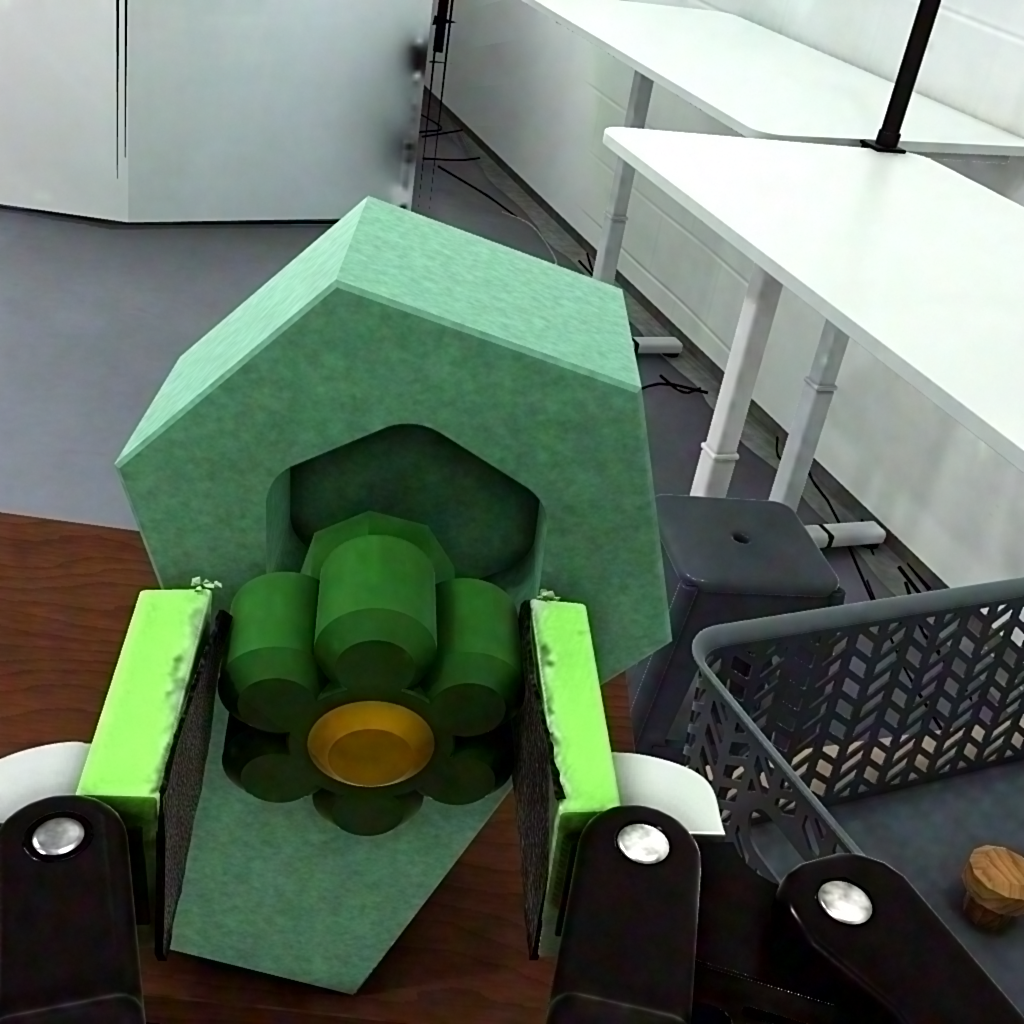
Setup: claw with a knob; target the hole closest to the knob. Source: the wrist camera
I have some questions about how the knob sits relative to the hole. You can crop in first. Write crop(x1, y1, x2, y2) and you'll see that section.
crop(140, 290, 700, 850)
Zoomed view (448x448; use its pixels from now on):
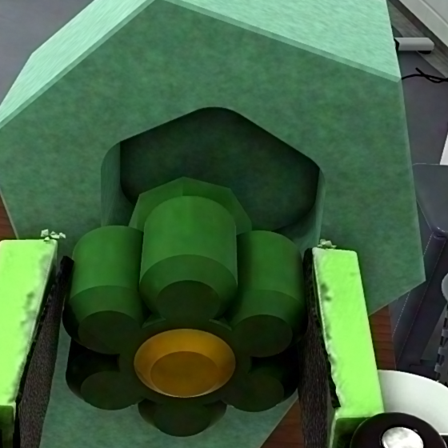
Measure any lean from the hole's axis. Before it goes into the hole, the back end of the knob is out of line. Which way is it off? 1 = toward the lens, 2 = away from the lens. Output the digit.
2
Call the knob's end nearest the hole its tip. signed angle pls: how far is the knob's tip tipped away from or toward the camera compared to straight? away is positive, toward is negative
-6°
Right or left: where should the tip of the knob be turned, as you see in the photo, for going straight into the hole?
right
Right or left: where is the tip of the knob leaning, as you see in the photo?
left
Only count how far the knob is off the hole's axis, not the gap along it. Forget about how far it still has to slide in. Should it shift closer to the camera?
Yes
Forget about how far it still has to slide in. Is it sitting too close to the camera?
No
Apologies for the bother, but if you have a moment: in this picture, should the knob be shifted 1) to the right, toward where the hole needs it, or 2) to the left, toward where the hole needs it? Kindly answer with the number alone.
1
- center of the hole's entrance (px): (211, 214)
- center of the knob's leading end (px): (189, 224)
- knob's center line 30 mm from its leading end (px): (185, 353)
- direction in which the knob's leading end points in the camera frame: [-0.07, -0.61, 0.79]
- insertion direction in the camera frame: [0.01, -0.51, 0.86]
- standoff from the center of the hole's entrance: 3 mm
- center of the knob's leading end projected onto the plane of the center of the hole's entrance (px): (191, 215)
